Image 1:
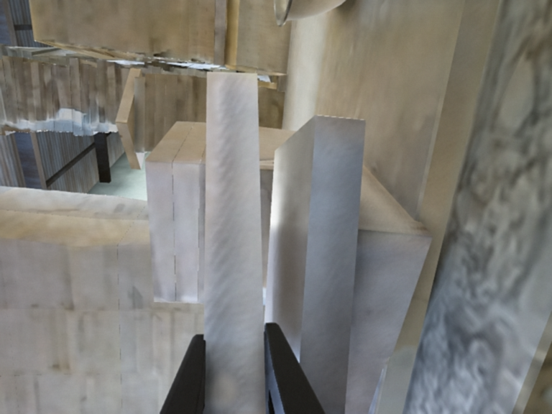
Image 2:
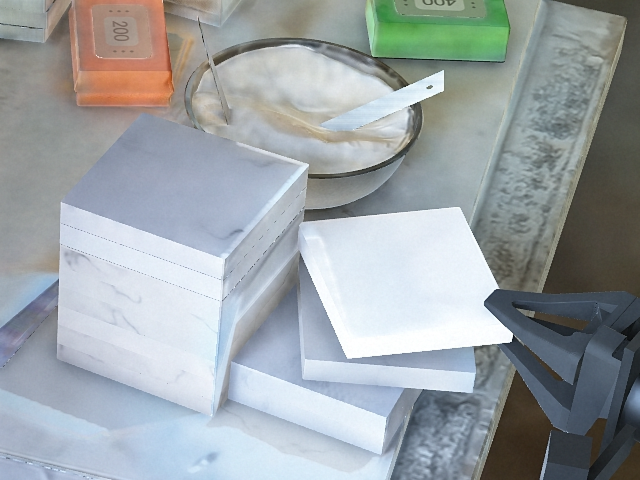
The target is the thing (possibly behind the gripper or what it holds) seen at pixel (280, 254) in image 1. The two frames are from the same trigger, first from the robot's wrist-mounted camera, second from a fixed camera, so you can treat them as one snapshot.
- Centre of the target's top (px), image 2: (384, 309)
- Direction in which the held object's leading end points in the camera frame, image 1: [0.99, 0.00, 0.13]
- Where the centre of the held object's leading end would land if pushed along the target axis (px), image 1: (283, 254)
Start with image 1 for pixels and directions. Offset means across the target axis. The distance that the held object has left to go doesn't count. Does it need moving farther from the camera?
Yes.
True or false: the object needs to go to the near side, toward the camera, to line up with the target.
False
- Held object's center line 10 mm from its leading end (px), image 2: (404, 278)
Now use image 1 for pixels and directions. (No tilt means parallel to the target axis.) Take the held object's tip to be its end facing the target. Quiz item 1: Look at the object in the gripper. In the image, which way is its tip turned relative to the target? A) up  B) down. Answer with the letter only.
A
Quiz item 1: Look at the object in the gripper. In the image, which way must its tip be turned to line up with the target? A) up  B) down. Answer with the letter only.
B
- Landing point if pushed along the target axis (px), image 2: (399, 309)
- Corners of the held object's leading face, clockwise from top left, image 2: (296, 241), (456, 224), (512, 341), (344, 362)
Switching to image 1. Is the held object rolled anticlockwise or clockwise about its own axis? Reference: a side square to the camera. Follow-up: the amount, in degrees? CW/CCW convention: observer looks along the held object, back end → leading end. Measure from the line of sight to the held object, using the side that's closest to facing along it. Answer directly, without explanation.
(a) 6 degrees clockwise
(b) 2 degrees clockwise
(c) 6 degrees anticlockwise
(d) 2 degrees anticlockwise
c
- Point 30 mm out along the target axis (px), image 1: (210, 250)
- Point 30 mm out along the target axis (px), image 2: (390, 268)
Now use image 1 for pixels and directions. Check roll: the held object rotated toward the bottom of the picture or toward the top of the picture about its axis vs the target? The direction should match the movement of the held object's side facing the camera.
Up
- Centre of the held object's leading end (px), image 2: (402, 291)
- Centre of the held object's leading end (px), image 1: (250, 253)
